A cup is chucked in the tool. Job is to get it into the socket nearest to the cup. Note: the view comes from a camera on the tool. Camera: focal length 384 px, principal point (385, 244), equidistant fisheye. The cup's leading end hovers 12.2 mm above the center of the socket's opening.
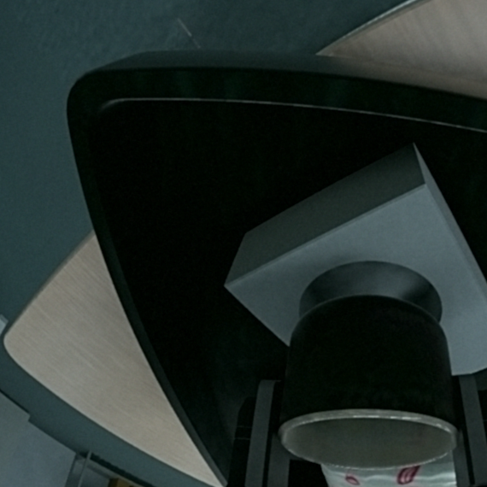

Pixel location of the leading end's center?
(369, 335)

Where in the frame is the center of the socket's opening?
(370, 317)

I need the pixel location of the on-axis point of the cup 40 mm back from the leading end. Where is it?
(367, 437)

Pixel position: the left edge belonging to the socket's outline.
(298, 317)

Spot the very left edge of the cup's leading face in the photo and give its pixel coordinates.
(300, 334)

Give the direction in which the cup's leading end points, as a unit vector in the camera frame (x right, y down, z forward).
[-0.01, -0.67, 0.74]

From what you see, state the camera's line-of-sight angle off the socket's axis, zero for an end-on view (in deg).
47.3 degrees

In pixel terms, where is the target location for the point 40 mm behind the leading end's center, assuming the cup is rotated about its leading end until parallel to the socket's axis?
(371, 432)

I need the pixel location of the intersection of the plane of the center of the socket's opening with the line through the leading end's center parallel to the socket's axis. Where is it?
(368, 312)

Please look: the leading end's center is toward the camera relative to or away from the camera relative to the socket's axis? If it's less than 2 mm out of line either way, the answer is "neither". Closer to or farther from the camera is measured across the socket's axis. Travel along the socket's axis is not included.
toward

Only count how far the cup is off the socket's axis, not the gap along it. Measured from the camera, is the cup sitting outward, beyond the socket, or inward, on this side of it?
Inward

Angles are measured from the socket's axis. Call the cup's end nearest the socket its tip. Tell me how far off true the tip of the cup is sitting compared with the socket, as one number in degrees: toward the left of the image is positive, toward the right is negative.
-1.6°

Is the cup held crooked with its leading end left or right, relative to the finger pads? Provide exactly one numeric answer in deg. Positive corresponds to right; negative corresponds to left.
1.4

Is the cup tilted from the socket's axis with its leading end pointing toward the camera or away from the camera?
toward
